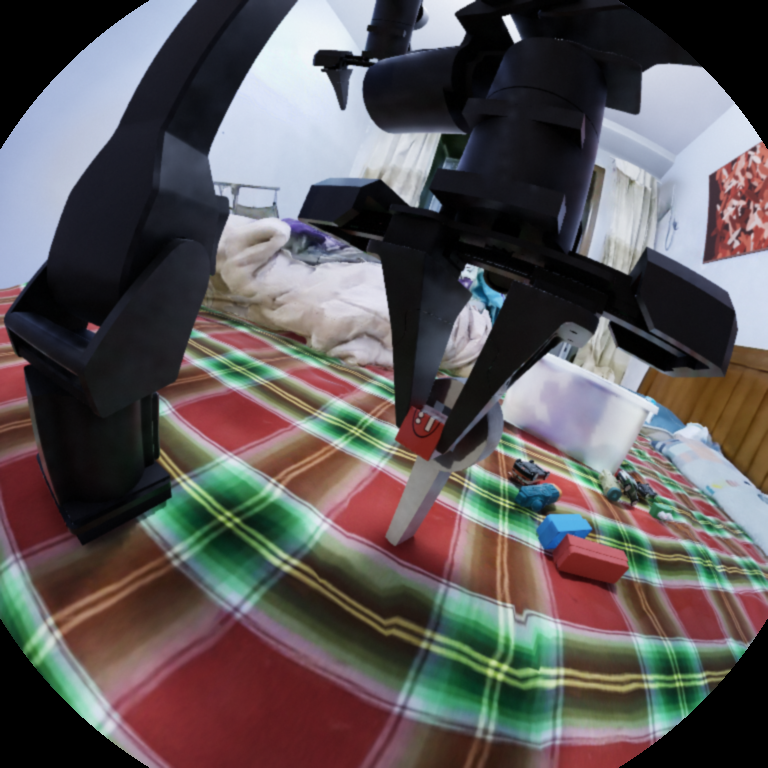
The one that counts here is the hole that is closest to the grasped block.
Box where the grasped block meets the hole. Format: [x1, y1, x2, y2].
[380, 380, 480, 480]
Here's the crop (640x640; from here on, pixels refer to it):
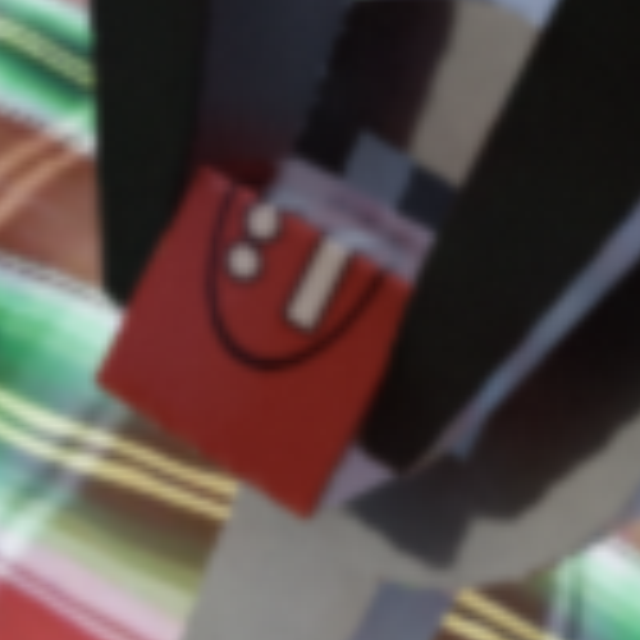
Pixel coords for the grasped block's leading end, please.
[346, 316]
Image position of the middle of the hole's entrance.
[413, 294]
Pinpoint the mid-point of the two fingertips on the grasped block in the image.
[248, 371]
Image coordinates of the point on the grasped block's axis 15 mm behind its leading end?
[265, 338]
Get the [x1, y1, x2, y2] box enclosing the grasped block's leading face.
[198, 154, 504, 479]
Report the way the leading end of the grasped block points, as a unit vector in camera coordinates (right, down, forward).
[0.50, 0.04, 0.87]
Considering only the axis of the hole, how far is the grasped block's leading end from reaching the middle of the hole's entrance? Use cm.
0.48 cm
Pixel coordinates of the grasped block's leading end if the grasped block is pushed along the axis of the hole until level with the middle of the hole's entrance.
[381, 307]
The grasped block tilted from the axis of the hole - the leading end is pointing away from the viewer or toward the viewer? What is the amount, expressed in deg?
away, 12.2°
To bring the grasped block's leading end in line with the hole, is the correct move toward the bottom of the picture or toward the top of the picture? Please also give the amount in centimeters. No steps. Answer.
up, 0.04 cm
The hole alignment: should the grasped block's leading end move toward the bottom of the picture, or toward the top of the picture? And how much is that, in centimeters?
up, 0.04 cm
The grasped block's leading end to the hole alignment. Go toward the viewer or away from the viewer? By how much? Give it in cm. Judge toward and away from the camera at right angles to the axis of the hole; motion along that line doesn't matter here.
toward, 0.29 cm
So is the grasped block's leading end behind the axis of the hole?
yes
